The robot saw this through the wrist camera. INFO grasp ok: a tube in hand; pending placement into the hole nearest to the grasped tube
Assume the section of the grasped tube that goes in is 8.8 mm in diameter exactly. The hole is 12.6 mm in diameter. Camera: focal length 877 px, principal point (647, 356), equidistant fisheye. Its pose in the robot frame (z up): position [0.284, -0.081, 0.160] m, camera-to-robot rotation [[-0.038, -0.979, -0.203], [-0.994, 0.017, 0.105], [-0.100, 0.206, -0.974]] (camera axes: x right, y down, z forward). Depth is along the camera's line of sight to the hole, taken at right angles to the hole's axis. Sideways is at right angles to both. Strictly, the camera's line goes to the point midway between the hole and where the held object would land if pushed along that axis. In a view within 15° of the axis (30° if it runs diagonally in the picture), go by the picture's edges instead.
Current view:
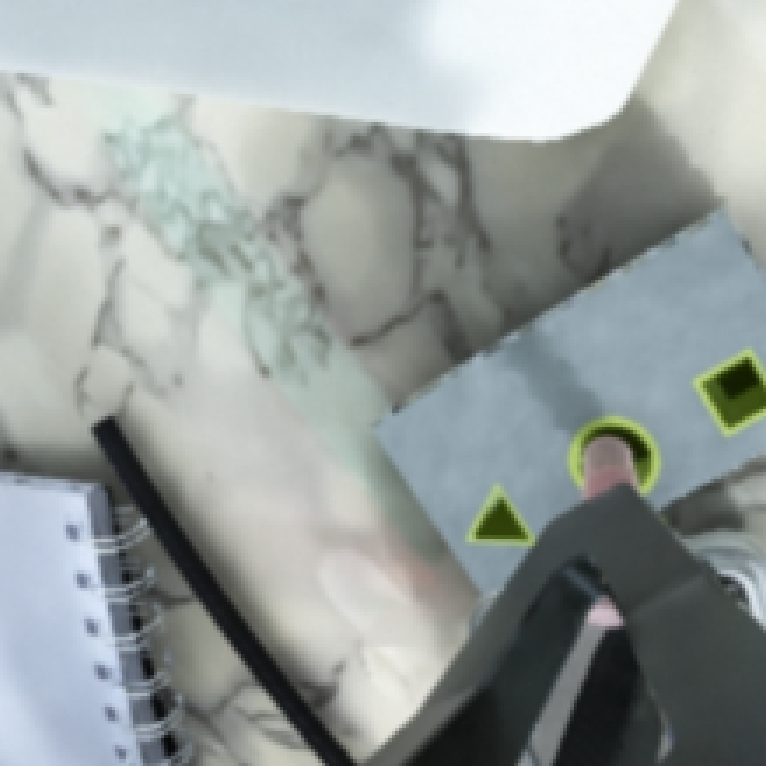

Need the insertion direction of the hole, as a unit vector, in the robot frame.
[0.00, 0.00, -1.00]
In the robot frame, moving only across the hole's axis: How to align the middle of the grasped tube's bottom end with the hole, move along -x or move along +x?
-x
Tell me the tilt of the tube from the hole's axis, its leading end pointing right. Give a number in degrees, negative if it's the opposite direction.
-15.4
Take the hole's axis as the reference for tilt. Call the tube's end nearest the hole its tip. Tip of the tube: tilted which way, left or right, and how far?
15.4° to the left
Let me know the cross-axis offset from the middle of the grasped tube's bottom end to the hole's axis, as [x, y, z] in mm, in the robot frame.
[-1.8, -0.6, 0.0]
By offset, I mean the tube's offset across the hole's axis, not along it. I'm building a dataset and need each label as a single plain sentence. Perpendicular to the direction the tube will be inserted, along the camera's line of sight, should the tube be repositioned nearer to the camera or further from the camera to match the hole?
It should be repositioned further from the camera.
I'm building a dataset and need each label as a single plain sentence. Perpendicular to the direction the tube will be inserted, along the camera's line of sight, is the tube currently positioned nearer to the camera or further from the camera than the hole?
It is positioned nearer to the camera.
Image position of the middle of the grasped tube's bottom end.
(607, 456)
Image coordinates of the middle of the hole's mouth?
(613, 461)
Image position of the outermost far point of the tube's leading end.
(597, 475)
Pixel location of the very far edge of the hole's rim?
(599, 493)
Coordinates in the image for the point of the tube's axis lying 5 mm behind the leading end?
(608, 473)
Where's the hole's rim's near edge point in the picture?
(628, 428)
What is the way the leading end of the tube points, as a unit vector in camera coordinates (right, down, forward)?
[-0.09, -0.43, 0.90]
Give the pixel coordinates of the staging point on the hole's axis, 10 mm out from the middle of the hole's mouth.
(605, 482)
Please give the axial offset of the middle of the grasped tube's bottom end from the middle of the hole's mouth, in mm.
2.8 mm
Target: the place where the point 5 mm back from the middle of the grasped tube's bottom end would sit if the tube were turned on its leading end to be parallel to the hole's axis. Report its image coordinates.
(602, 466)
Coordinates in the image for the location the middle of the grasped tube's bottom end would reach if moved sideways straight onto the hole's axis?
(611, 467)
